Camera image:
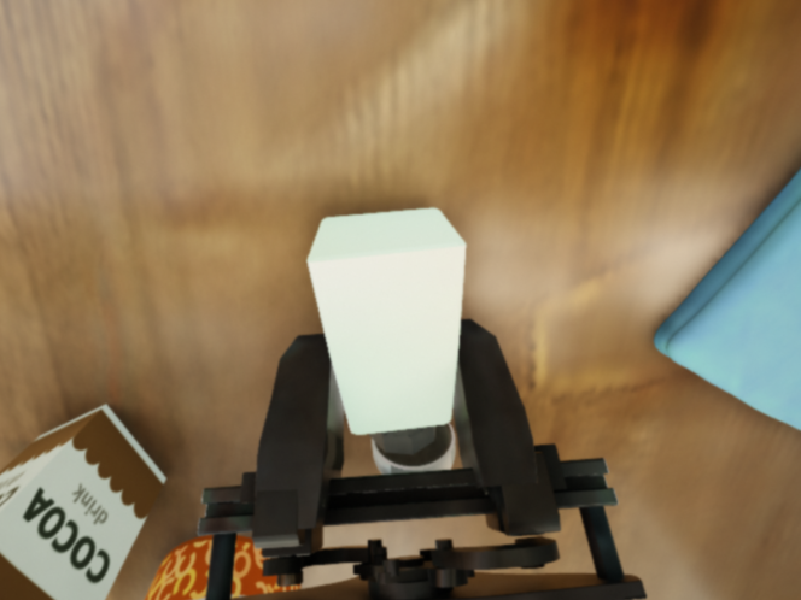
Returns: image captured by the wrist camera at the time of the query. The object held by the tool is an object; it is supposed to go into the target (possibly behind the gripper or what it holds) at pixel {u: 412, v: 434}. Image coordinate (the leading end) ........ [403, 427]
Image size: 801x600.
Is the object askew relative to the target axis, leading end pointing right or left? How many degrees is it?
0°

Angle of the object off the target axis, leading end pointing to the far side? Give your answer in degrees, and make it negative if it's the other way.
0
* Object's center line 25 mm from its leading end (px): [398, 364]
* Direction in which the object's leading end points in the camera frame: [0.09, 0.91, 0.40]
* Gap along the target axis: 3.4 mm
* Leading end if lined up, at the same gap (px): [412, 426]
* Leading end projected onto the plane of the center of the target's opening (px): [403, 435]
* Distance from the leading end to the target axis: 3.0 mm
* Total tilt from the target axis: 0°
